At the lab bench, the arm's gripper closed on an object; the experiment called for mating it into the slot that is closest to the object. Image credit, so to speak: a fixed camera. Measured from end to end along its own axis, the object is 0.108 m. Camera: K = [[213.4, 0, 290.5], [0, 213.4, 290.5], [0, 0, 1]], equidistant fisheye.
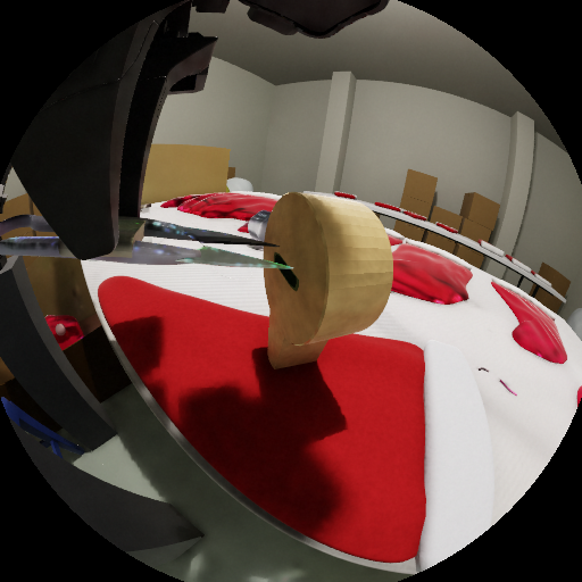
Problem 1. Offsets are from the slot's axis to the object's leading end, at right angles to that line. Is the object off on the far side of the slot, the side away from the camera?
No
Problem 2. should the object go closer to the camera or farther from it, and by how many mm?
farther from the camera, 6.8 mm
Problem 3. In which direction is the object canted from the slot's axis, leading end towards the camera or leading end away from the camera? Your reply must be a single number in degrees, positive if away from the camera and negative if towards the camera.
8
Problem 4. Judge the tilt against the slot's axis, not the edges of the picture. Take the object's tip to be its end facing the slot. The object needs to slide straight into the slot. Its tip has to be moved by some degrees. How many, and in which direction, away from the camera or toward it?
8 degrees, toward the camera.
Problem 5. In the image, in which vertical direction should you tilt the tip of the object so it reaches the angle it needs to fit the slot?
Up
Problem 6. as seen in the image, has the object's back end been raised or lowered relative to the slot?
it's been raised.
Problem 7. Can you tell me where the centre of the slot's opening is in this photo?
(284, 269)
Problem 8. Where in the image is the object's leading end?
(289, 257)
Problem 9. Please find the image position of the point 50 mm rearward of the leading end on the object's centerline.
(132, 237)
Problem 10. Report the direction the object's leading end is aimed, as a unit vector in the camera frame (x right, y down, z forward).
[0.84, 0.06, 0.53]
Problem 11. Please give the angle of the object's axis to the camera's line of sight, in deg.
59°
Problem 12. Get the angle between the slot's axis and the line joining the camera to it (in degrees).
68°
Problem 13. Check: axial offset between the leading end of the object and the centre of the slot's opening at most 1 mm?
yes
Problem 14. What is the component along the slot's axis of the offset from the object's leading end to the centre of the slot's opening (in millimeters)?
0.9 mm
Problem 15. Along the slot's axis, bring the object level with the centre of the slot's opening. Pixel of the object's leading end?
(291, 257)
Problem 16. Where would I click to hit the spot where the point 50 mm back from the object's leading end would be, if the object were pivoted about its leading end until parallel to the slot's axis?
(136, 267)
